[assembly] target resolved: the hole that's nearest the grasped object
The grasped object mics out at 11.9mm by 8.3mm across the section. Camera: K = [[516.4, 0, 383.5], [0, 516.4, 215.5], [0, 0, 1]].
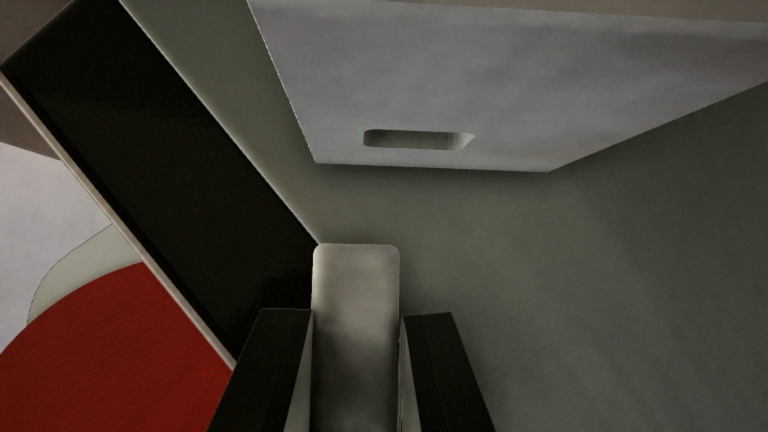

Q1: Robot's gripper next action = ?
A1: Tilt the grasped object's back end 5 deg away from the camera, pivoting on its leading end. Shift the grasped object 8.2 mm right. Then push it straight in.
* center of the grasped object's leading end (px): (357, 246)
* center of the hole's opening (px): (416, 140)
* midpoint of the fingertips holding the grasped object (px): (353, 379)
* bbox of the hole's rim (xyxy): [362, 128, 478, 150]
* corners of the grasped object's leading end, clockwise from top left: (312, 242), (400, 244), (396, 249), (317, 247)
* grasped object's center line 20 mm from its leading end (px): (353, 390)
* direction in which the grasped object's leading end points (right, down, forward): [0.02, -0.99, 0.16]
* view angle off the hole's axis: 77 deg
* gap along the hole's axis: 15.7 mm
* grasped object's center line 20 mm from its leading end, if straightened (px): (352, 387)
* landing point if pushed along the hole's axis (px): (360, 138)
